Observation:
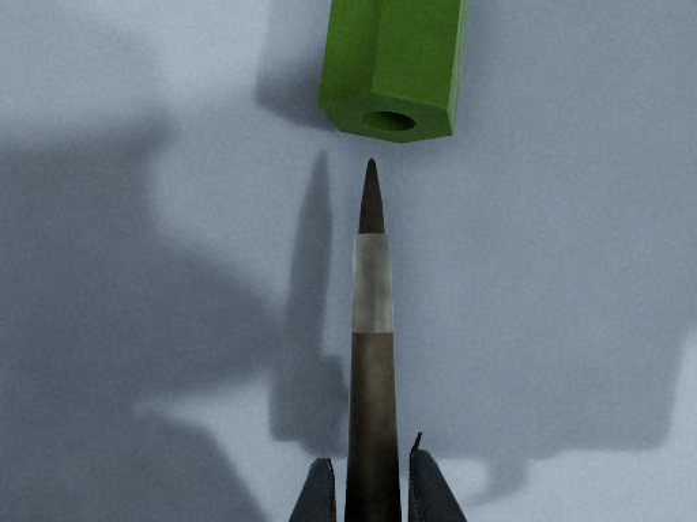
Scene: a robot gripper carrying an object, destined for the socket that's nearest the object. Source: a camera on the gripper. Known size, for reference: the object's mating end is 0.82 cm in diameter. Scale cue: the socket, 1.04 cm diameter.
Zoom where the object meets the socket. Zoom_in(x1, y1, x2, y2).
zoom_in(270, 70, 510, 310)
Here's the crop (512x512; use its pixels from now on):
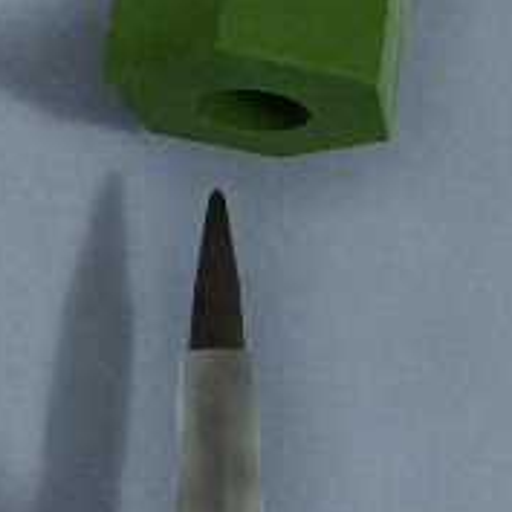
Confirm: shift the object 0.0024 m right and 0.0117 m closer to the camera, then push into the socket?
Not yet. Swing the object's back end 7° left, pivoting on its leading end. Then make that move, and slide it straight in.
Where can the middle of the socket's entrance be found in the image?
(251, 111)
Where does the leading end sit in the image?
(216, 186)
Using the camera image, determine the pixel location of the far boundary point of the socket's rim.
(248, 130)
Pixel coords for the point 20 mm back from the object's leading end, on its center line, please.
(217, 386)
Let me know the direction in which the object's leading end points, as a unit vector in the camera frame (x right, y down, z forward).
[0.00, -1.00, 0.08]
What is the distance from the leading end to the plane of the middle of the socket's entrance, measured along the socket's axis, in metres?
0.0040
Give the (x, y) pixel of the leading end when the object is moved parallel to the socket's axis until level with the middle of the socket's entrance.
(221, 148)
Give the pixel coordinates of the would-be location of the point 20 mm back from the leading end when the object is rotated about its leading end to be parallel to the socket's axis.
(191, 384)
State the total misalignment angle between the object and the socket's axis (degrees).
7
